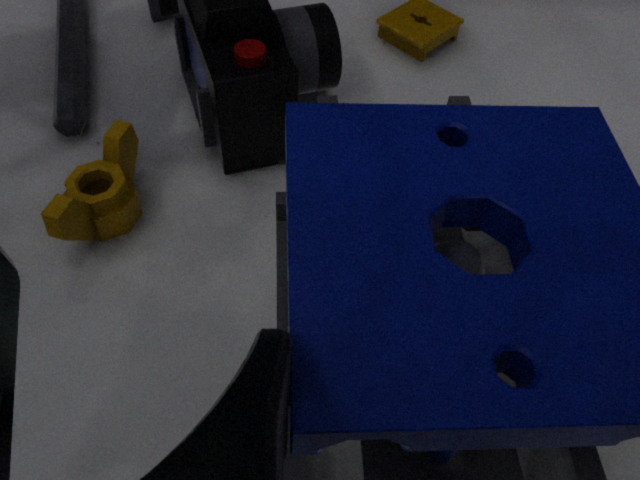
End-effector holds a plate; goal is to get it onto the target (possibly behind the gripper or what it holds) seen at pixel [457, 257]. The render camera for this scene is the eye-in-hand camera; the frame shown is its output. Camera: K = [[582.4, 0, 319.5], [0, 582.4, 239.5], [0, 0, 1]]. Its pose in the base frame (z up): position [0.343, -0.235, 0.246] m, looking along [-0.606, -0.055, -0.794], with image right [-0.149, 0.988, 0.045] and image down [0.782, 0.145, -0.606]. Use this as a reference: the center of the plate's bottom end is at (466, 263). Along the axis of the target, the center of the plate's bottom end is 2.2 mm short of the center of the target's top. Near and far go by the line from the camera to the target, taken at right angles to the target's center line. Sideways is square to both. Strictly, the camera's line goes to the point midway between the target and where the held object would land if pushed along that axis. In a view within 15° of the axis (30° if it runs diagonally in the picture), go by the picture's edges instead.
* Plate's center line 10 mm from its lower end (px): (477, 238)
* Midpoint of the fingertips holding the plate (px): (499, 364)
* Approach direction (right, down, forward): [-0.04, 0.61, 0.79]
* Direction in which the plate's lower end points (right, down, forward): [-0.06, 0.61, 0.79]
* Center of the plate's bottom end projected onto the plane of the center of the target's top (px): (464, 268)
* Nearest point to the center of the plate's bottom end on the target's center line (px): (459, 251)
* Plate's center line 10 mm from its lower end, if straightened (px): (477, 238)

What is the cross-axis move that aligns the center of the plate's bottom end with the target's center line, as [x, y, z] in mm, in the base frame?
[-3.3, -1.9, 0.0]

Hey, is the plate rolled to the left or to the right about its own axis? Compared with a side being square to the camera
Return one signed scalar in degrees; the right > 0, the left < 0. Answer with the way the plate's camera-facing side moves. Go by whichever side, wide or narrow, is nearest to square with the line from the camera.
30

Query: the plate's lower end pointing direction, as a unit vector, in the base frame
[0.00, -0.01, -1.00]

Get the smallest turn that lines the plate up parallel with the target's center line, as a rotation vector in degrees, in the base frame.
[1, 0, 0]

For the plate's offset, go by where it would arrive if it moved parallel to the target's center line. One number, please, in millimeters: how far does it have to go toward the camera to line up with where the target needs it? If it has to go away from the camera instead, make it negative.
-2.6 mm

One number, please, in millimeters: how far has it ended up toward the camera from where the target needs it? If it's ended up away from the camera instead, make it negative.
+2.6 mm

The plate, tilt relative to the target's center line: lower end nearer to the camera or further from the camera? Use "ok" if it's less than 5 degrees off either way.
ok
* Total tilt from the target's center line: 1 degree
